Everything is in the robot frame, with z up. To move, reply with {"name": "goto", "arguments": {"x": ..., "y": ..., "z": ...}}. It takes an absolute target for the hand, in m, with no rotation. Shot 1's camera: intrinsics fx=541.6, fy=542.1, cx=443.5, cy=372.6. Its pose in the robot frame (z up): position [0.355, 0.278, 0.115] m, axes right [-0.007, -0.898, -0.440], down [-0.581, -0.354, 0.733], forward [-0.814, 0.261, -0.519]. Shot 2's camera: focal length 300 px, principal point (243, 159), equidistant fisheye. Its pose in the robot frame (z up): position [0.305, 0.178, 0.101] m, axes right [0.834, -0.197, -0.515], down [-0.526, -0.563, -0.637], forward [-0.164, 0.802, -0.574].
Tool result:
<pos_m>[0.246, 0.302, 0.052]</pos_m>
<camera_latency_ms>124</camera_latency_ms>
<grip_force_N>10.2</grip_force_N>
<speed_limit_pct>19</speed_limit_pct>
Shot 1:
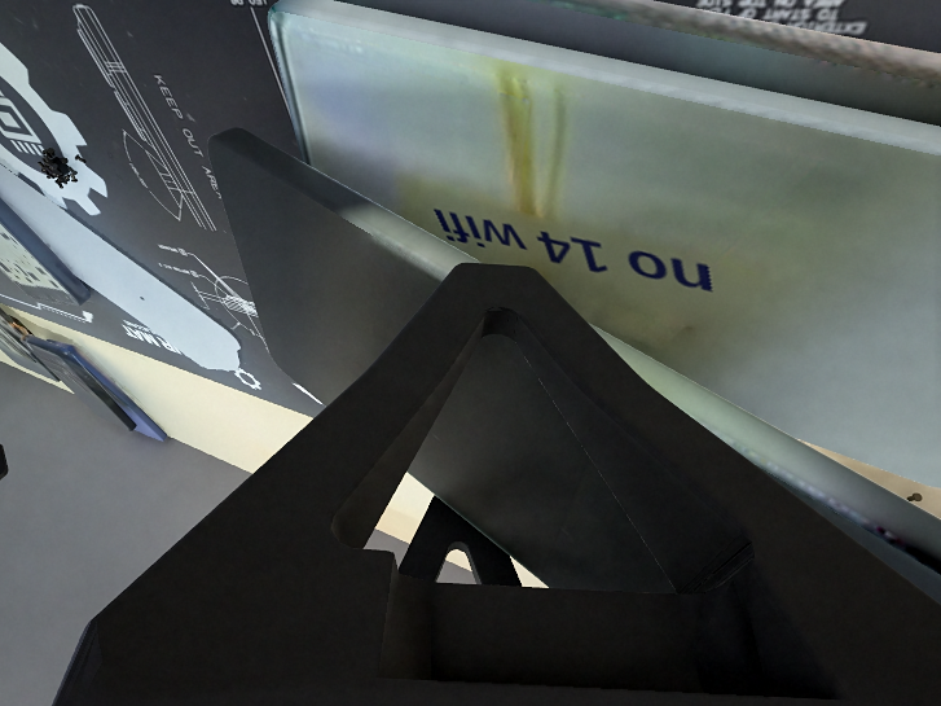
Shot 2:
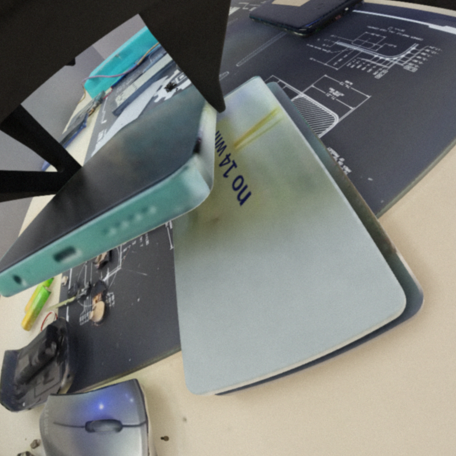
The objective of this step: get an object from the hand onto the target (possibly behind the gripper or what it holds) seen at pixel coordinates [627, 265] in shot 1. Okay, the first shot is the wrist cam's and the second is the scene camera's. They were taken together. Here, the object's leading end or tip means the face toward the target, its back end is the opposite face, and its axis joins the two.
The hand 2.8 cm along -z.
{"name": "goto", "arguments": {"x": 0.246, "y": 0.302, "z": 0.024}}

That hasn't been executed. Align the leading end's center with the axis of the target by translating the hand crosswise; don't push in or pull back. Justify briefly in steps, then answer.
Now at [0.246, 0.302, 0.052]
Move by [0.029, -0.019, 0.000]
x: 0.246 + 0.029 = 0.275
y: 0.302 - 0.019 = 0.283
z: 0.052 + 0.000 = 0.052
Answer: {"name": "goto", "arguments": {"x": 0.275, "y": 0.283, "z": 0.052}}

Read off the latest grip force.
10.2 N
